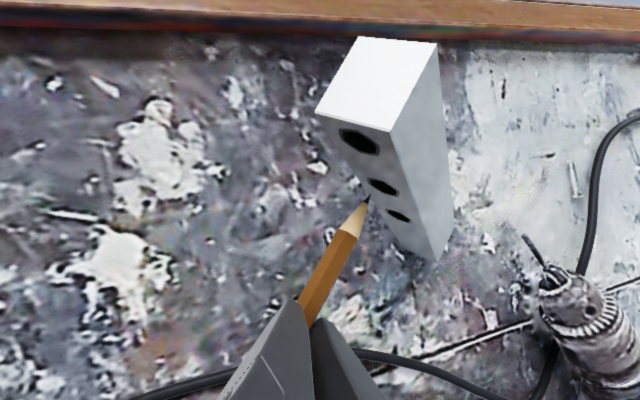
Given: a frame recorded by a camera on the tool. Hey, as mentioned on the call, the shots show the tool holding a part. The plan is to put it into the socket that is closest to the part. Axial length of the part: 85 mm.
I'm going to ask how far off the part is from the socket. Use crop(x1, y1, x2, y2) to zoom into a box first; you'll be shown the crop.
crop(250, 120, 430, 300)
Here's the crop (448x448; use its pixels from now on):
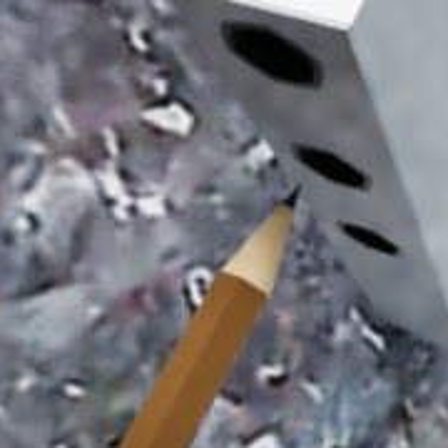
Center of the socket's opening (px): (331, 167)
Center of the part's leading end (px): (301, 181)
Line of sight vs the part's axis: 70°
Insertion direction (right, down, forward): [0.48, -0.86, 0.17]
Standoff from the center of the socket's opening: 6.1 mm
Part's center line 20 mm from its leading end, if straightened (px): (225, 325)
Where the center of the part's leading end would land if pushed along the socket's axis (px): (323, 139)
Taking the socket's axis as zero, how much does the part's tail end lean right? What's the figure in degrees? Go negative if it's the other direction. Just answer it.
-1
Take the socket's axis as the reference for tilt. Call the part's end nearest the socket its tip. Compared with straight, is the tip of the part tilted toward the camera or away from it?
The tip is tilted 5° away from the camera.
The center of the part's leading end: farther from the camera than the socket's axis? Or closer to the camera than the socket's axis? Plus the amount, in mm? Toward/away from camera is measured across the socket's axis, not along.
9.5 mm closer
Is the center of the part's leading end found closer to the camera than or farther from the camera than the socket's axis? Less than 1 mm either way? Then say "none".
Closer
